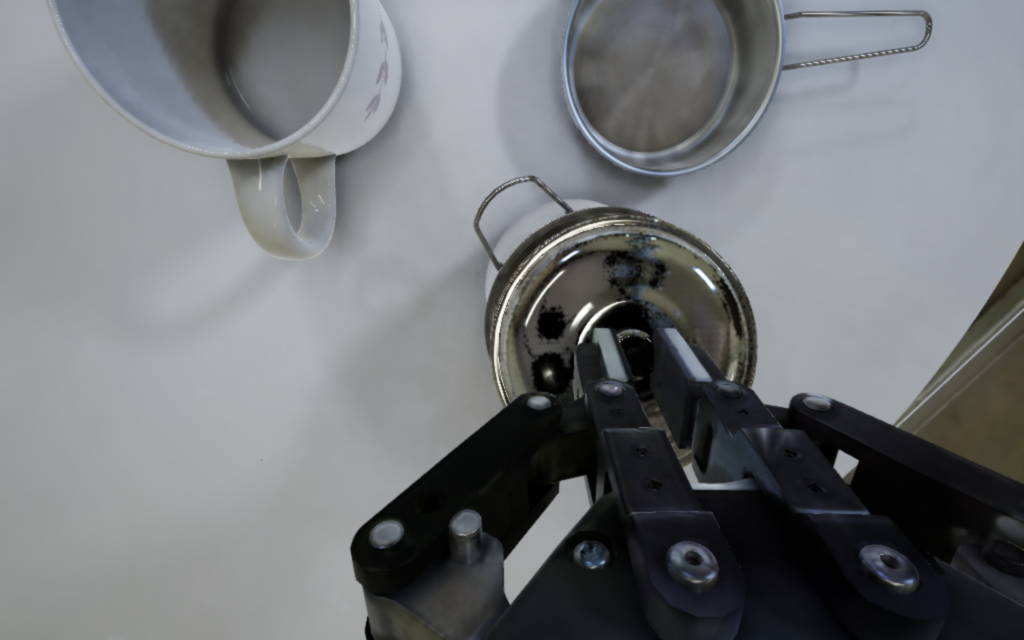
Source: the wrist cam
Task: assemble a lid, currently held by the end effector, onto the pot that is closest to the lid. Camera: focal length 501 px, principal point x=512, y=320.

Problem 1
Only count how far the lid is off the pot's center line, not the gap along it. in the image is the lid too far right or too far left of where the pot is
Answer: too far right

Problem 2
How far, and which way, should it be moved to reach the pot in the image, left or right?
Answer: 1.0 mm left

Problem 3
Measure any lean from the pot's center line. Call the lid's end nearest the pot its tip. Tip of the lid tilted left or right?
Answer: Right

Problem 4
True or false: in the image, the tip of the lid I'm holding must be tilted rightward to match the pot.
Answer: False

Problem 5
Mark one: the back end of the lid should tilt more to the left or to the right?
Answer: right

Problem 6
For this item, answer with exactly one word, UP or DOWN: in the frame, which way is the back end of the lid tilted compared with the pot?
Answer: UP

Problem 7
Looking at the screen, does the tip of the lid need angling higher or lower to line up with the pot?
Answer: Higher

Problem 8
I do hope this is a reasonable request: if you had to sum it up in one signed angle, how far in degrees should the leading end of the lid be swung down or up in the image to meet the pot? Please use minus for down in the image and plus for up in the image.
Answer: +16°
